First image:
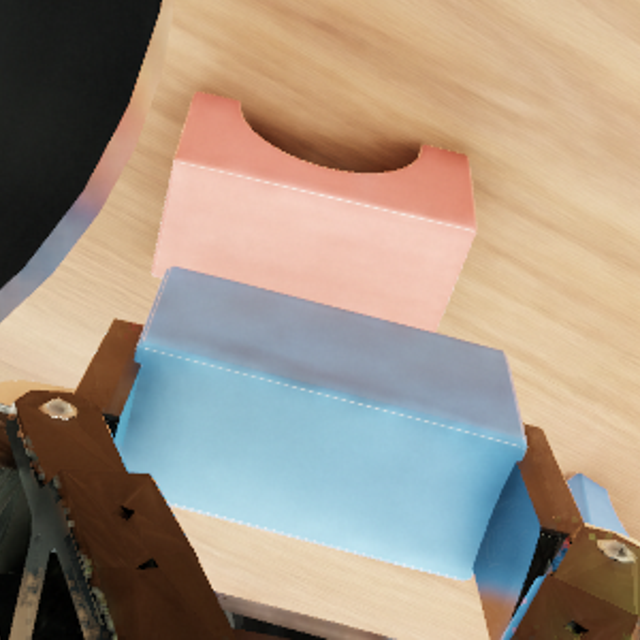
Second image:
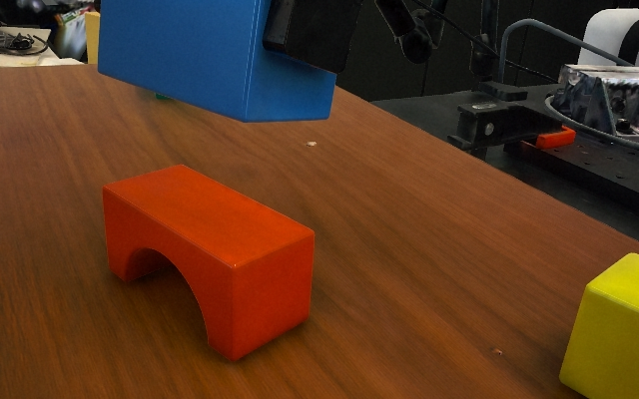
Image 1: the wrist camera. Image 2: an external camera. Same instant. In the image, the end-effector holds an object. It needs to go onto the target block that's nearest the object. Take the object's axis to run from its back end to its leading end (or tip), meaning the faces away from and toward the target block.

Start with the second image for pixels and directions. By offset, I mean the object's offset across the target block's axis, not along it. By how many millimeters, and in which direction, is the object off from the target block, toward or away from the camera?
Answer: 3.9 mm toward the camera
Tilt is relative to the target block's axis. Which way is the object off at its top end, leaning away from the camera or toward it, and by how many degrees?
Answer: Away from the camera, 7°
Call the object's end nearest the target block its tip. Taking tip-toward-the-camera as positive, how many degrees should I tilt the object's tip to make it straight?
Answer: -7 degrees
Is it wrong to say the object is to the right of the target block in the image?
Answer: No
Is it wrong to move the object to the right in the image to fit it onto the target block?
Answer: Yes
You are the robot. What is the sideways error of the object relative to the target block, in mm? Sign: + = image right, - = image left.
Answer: +0.8 mm
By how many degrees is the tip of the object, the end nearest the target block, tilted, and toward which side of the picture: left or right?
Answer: 5° to the left
